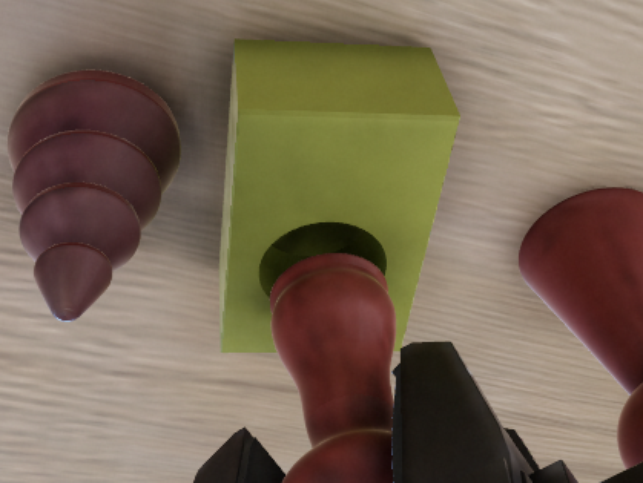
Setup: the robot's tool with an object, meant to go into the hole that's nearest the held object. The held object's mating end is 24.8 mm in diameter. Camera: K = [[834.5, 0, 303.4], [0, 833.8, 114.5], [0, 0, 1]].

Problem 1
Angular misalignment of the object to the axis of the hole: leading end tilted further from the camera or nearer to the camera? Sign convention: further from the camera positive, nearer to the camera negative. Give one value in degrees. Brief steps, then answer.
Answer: Leading end at (328, 294)
30 mm back along its center line: (350, 418)
If it were straight, that would be at (348, 421)
The difference has a component of 2.4 px nearer to the camera
At about 3.43 px/mm, that's 2.4 / 3.43 = 0.7 mm
Its tail end leans asin(0.7 / 30) = 1° that way, so its leading end points further from the camera
Final answer: 1

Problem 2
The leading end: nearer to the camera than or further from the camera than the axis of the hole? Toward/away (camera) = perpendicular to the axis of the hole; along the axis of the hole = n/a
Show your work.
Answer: Leading end at (328, 294), hole at (323, 270)
Gap along the axis ≈ 2.6 mm
Pushed straight in, it lands at (327, 285)
Its miss has a component of 15.7 px further from the camera
Scale that way ≈ 3.4 px/mm
Offset = 15.7 / 3.4 = 4.6 mm
Final answer: Further

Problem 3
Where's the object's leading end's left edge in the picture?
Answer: (269, 304)

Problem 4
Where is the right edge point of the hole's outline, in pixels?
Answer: (386, 260)

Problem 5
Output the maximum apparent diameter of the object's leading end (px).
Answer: 119 px

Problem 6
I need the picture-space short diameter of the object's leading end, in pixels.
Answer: 84 px

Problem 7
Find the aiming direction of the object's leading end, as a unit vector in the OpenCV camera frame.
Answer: [-0.10, -0.55, 0.83]
